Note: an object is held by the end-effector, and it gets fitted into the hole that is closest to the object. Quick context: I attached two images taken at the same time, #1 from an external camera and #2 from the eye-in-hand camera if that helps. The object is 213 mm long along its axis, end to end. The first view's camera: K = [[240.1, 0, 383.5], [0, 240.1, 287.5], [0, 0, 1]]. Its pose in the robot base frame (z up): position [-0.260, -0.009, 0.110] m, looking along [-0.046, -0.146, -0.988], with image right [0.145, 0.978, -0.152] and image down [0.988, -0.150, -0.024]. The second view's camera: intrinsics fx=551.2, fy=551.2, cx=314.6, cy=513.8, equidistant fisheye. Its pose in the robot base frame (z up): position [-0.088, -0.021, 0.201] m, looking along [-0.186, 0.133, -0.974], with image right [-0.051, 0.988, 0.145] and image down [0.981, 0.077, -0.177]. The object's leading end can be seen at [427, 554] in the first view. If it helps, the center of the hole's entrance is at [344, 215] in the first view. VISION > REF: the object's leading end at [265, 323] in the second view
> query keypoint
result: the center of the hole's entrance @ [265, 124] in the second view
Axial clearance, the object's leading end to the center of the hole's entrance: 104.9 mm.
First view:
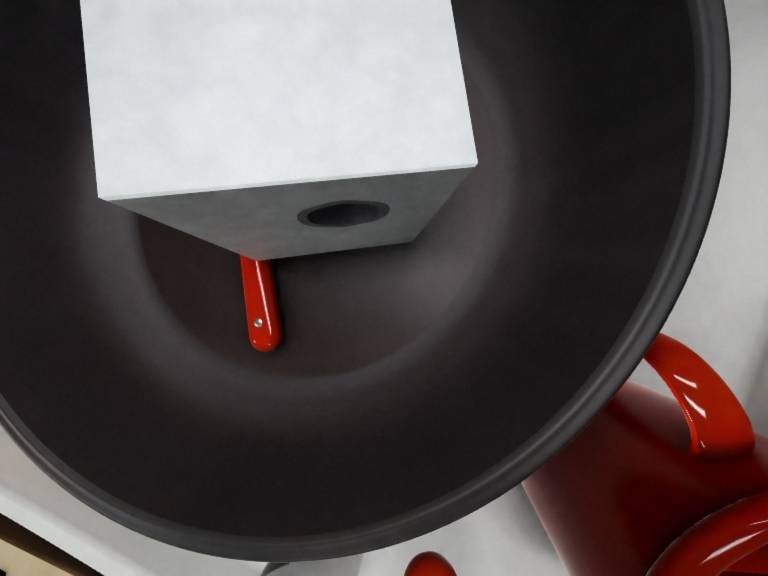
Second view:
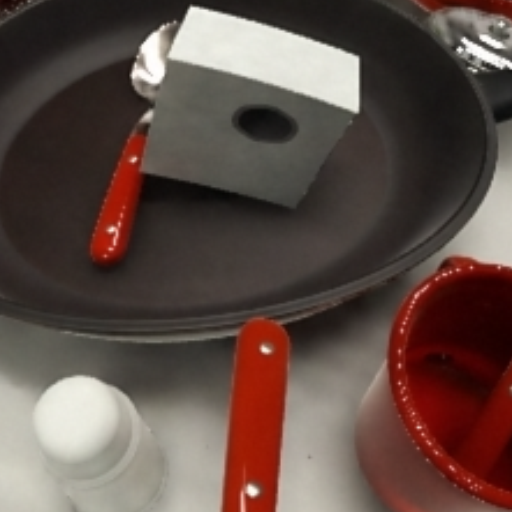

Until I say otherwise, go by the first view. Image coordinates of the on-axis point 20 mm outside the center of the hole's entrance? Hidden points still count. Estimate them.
[353, 276]

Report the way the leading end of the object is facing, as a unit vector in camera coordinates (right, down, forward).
[-0.10, -0.95, 0.31]

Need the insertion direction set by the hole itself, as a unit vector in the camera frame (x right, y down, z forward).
[-0.14, -0.99, 0.05]

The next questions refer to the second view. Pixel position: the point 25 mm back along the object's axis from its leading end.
[260, 378]

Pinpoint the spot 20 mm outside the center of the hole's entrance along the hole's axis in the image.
[260, 152]

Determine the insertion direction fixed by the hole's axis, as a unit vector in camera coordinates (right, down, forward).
[0.05, -0.98, 0.19]

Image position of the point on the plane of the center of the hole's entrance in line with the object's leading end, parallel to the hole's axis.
[288, 127]

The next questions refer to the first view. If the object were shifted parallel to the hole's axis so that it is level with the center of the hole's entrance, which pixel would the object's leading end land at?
[376, 209]

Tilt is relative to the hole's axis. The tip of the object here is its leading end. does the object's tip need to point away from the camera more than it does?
no

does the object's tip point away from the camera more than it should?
yes

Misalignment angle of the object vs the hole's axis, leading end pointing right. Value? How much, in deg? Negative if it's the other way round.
3

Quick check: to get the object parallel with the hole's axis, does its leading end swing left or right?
Left

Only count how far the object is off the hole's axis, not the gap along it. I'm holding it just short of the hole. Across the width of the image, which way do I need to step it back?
To the left.

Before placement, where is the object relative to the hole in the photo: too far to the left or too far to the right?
It's too far to the right.
